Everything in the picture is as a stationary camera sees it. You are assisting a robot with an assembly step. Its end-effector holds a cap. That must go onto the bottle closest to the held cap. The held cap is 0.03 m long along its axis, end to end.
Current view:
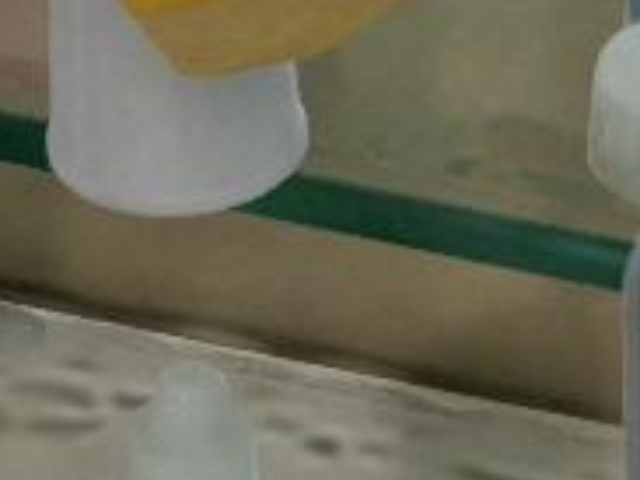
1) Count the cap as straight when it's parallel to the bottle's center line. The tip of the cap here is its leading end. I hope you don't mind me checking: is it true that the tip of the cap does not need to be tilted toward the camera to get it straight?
No
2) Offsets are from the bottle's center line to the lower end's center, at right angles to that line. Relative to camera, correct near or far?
Far
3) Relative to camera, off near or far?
Near
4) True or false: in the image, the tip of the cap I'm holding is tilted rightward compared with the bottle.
True
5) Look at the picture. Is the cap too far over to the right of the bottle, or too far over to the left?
left
